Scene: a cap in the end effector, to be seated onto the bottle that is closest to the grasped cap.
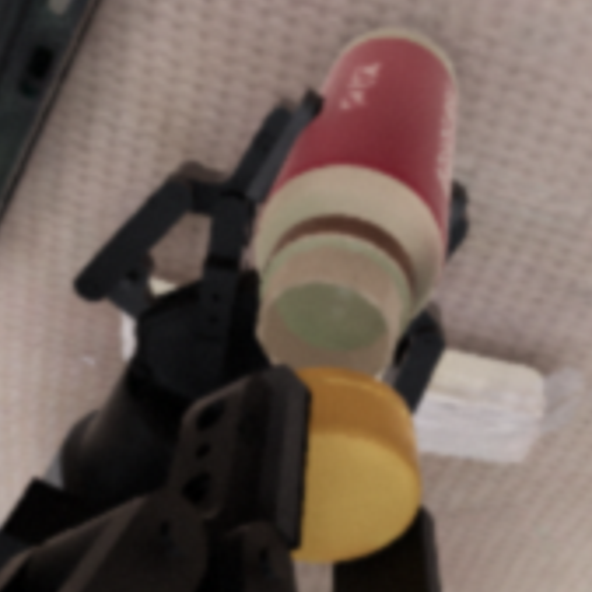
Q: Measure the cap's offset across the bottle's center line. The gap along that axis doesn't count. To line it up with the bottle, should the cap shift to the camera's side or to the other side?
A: the camera's side

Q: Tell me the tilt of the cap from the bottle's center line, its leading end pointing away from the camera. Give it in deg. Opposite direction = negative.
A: 2

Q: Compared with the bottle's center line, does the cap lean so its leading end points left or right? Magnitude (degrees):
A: Left, 11 deg

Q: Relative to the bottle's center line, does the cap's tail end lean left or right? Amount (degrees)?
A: Right, 11 deg

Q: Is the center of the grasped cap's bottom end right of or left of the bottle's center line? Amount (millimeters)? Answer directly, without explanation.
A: Right, 4 mm

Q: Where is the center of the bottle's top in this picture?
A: (326,336)

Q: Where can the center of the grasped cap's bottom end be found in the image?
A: (322,437)

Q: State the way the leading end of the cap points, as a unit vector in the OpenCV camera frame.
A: [-0.06, -0.56, 0.83]

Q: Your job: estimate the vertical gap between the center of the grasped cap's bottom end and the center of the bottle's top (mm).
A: 25 mm

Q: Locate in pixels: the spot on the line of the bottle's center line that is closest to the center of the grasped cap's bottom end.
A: (307,410)
